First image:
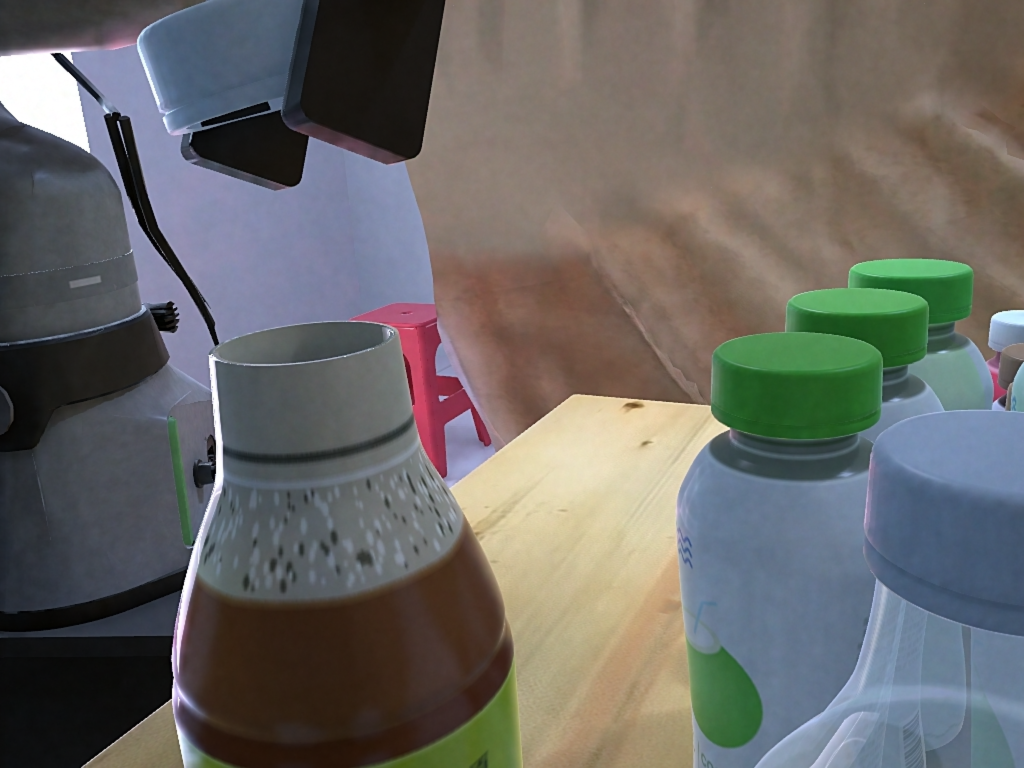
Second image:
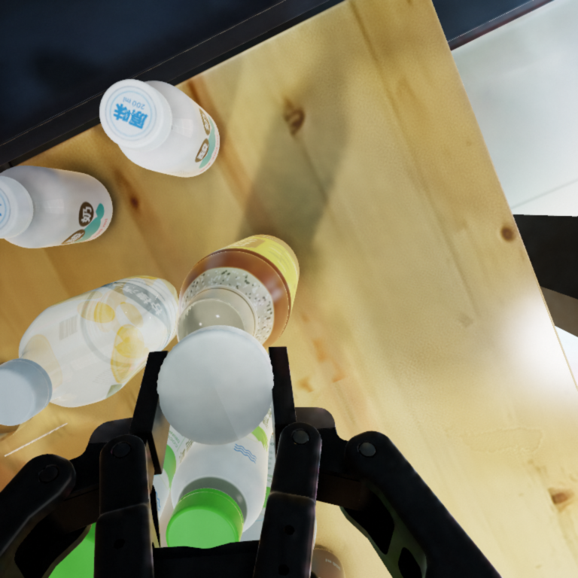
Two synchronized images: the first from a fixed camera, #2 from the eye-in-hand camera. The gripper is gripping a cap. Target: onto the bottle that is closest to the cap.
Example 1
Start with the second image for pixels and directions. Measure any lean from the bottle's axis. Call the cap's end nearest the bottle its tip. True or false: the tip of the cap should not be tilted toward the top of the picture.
False
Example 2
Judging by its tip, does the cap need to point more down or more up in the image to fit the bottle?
up
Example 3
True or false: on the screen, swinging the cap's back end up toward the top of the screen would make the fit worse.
True
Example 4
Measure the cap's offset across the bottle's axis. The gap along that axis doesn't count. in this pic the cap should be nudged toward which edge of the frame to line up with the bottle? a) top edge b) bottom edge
a
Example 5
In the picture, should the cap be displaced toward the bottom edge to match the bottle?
No
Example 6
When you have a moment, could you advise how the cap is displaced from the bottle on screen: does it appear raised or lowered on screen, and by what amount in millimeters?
Lowered, 6.7 mm
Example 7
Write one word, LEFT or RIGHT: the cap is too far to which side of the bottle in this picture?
RIGHT
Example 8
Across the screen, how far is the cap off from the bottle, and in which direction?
11.4 mm to the right
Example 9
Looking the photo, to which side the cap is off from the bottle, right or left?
Right
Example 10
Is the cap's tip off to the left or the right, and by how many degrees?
The left, 6°
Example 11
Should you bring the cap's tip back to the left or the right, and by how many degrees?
The right, 6°
